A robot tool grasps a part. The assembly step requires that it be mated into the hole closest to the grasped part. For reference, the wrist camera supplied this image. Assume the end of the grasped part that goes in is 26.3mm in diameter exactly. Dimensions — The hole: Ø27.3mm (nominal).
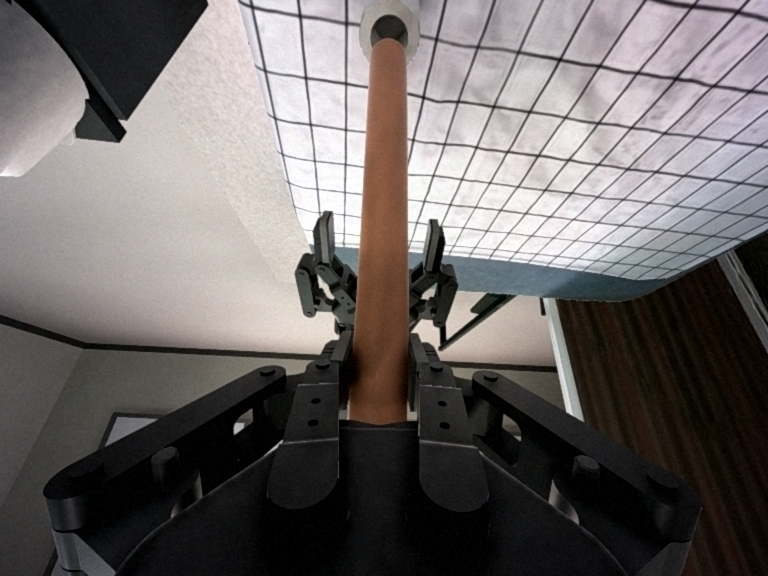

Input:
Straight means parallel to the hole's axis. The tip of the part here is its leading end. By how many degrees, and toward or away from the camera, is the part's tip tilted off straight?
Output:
8 degrees, toward the camera.

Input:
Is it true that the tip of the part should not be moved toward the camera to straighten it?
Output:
Yes

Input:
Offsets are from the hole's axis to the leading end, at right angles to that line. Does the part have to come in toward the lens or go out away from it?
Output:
in
